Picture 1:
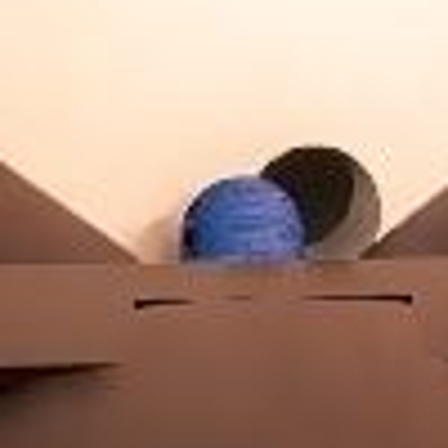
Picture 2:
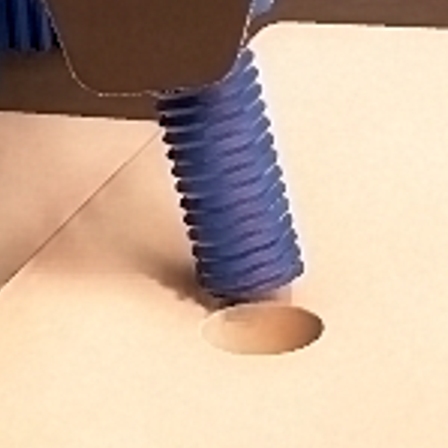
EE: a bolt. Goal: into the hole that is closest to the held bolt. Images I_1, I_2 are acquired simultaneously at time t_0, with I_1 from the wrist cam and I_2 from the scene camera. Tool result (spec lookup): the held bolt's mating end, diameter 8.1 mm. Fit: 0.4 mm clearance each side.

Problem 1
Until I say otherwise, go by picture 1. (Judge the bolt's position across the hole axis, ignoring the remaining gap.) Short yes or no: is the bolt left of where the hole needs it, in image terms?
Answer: Yes

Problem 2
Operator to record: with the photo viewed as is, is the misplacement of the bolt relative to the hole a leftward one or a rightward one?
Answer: Leftward

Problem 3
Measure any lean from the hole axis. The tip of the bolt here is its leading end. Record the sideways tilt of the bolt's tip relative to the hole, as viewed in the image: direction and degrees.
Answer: Right, 3°

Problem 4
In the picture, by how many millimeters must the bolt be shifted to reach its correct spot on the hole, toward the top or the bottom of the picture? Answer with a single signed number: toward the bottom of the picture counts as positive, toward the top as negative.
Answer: -1 mm

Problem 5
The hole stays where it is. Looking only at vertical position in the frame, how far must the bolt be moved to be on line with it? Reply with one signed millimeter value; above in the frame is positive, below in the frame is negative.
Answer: +1 mm

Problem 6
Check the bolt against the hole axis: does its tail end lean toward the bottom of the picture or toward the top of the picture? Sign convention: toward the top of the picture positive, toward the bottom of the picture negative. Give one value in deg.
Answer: -12

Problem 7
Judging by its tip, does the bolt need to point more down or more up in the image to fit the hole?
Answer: down
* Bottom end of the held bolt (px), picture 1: (242,233)
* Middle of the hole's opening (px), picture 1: (313,213)
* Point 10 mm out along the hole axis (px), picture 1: (330,235)
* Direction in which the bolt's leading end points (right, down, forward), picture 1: [-0.06, -0.33, 0.94]
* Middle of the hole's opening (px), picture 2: (261,327)
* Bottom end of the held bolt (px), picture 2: (252,278)
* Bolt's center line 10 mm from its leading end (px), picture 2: (222,156)
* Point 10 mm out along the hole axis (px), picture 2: (258,202)
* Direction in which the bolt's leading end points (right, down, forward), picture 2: [0.27, 0.89, 0.36]
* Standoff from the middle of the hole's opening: 2 mm
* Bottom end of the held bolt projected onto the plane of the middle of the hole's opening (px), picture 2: (253,299)
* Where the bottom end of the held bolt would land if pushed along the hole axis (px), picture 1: (239,229)

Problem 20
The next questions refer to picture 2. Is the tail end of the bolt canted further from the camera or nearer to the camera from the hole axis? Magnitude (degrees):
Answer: Further, 5 deg

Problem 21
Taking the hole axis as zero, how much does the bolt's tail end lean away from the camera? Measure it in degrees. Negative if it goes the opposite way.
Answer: 5

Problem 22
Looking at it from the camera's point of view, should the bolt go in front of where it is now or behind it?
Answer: front

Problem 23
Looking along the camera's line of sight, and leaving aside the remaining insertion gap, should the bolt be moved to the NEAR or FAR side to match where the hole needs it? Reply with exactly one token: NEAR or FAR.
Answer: NEAR
